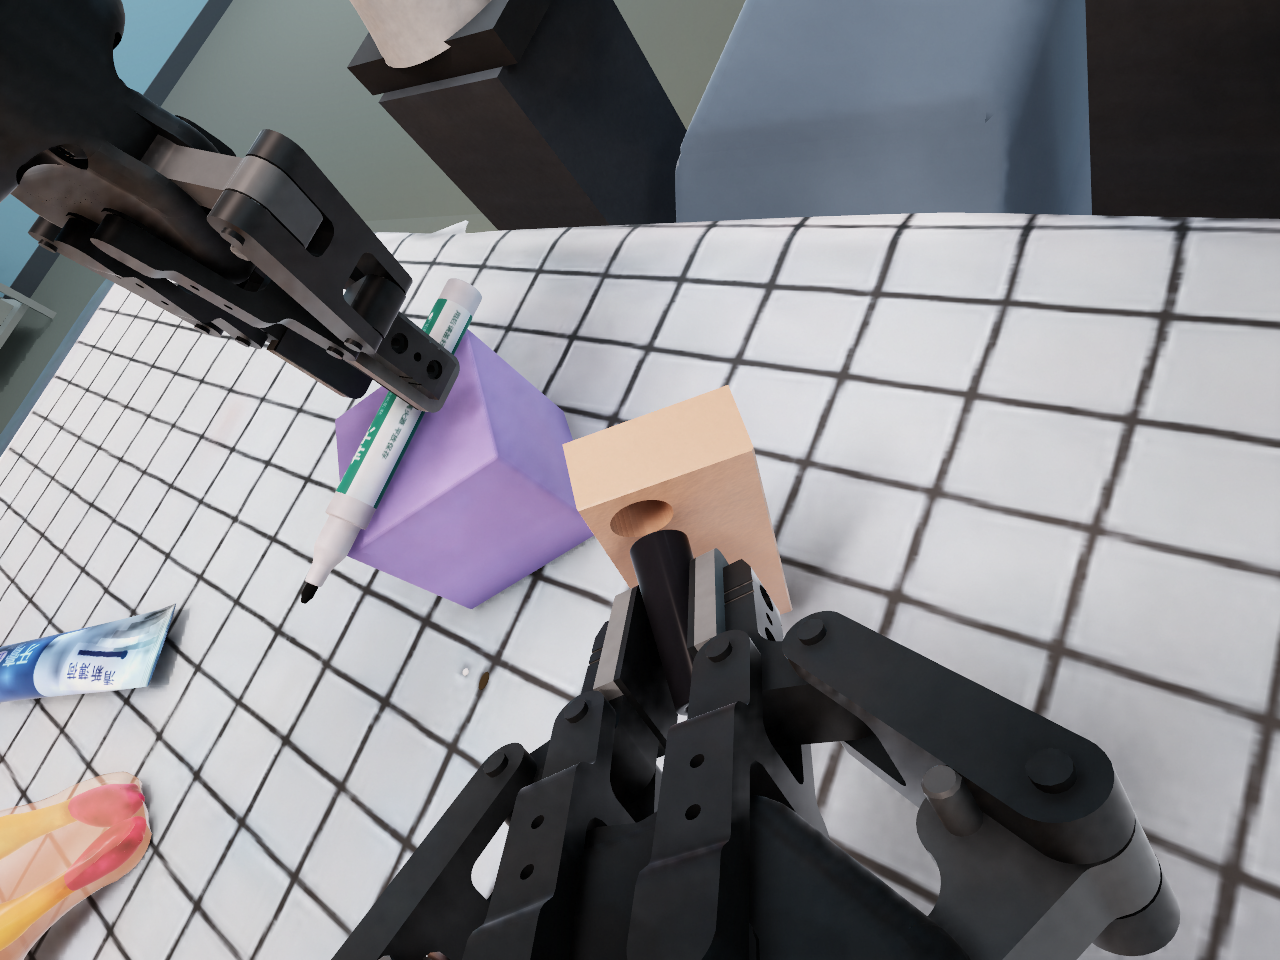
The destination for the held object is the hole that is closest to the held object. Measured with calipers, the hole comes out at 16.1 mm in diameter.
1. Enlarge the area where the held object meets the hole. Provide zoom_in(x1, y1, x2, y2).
zoom_in(520, 420, 770, 670)
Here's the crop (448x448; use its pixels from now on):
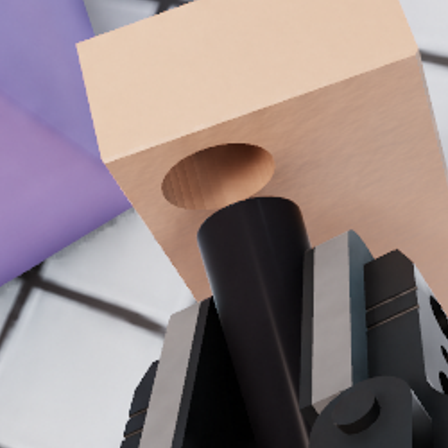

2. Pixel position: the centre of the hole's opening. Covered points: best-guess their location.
(218, 177)

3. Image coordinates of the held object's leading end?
(248, 224)

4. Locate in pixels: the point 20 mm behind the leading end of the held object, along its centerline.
(286, 354)

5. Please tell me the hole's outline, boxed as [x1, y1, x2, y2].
[162, 143, 275, 210]

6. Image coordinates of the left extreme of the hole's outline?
(162, 193)

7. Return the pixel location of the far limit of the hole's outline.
(227, 206)

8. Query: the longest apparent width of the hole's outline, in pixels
117 px

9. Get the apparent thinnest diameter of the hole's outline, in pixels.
61 px

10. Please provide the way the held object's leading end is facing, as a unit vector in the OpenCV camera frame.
[-0.24, -0.81, 0.54]

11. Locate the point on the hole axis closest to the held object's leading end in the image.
(227, 209)

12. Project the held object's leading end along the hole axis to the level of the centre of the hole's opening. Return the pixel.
(239, 193)

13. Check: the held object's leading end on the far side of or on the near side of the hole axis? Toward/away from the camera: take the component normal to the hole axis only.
Far side

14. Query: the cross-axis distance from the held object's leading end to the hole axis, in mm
6.0 mm

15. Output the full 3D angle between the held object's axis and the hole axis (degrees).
2°
